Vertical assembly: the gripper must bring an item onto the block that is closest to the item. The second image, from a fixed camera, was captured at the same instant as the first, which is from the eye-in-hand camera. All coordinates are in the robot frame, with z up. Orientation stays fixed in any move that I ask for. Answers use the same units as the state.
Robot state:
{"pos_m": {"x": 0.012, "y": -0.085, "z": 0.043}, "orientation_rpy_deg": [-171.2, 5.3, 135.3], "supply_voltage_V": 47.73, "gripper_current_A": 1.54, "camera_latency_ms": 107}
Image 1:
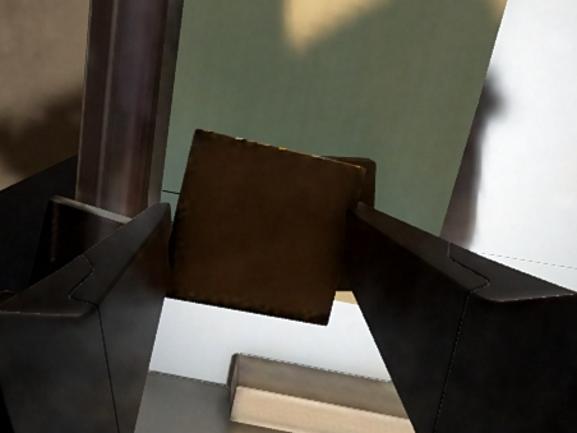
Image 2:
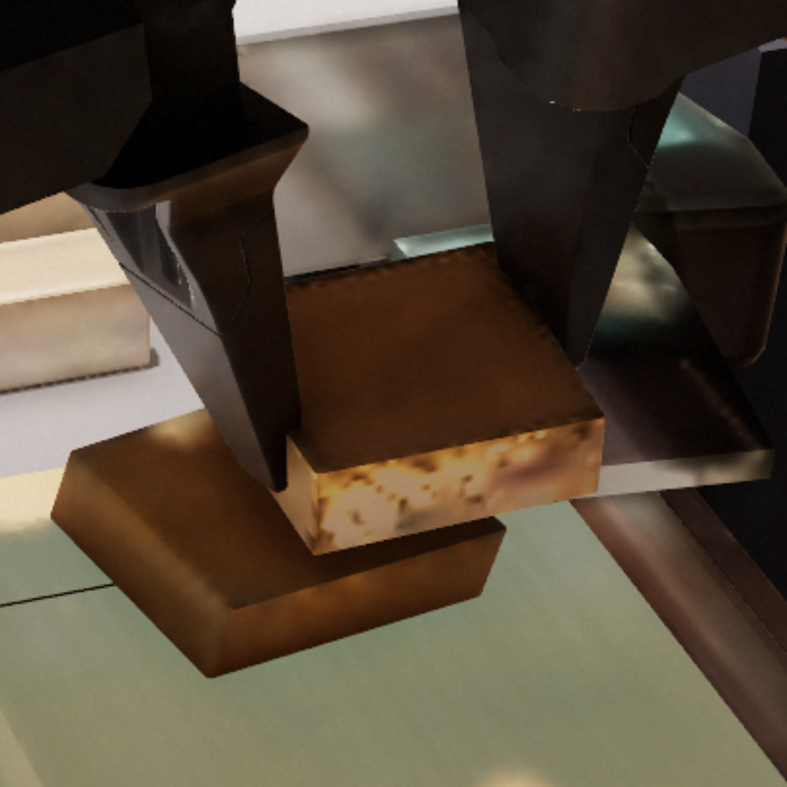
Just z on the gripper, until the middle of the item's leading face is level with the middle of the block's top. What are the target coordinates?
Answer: {"x": 0.012, "y": -0.085, "z": 0.036}
